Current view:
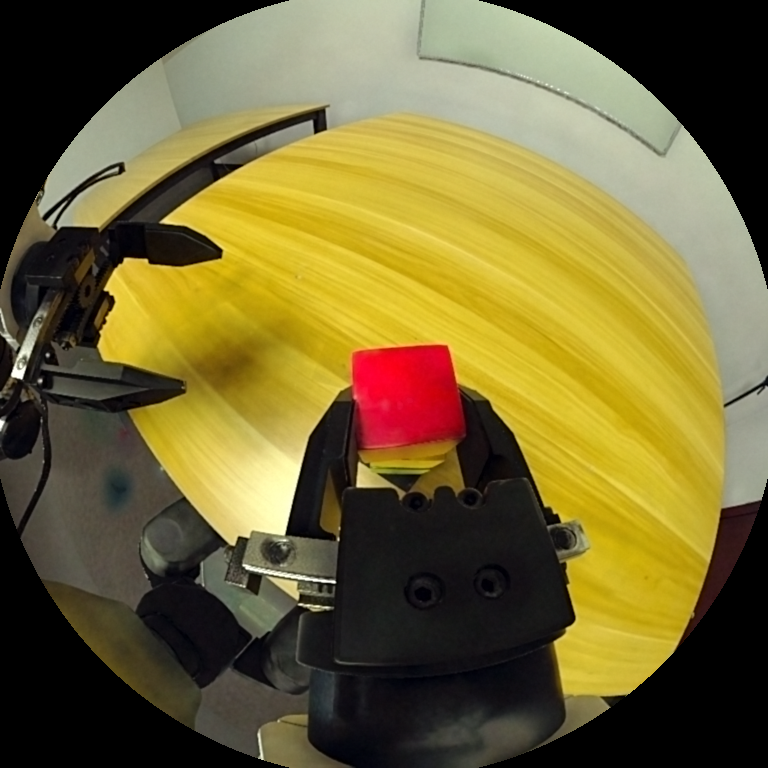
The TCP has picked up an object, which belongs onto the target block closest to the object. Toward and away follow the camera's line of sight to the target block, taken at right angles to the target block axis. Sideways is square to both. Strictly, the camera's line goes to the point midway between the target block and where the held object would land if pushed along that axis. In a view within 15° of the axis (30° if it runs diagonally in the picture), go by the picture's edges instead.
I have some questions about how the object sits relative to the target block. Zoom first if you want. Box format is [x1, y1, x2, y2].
[330, 320, 520, 510]
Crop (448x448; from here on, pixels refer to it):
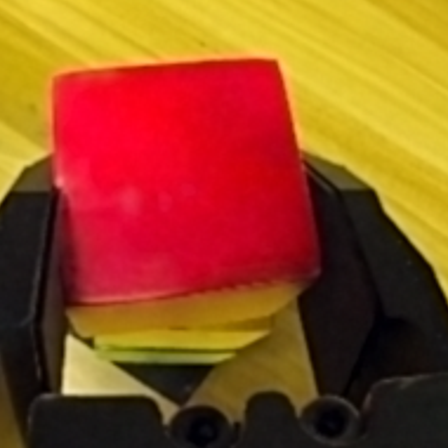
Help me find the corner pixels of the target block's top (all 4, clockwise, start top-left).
x=98, y=157, x=269, y=163, x=277, y=332, x=92, y=331
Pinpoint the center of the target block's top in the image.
x=186, y=243
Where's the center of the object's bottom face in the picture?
x=165, y=237
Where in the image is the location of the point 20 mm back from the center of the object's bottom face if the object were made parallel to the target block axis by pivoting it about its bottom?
x=175, y=209
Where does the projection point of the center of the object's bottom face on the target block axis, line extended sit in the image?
x=187, y=241
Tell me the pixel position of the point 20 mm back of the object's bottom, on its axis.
x=174, y=209
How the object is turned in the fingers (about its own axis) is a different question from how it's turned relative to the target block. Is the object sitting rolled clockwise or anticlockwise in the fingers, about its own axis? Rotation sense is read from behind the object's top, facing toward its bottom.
Anticlockwise
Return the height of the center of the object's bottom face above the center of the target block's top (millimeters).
2 mm
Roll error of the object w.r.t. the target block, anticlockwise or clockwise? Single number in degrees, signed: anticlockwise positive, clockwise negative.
7
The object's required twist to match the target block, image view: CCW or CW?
CW
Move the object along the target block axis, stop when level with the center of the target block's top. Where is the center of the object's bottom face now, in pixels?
x=164, y=239
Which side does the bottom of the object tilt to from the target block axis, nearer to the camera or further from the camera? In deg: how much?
Further, 1 degree
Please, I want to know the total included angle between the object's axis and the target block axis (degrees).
1 degree
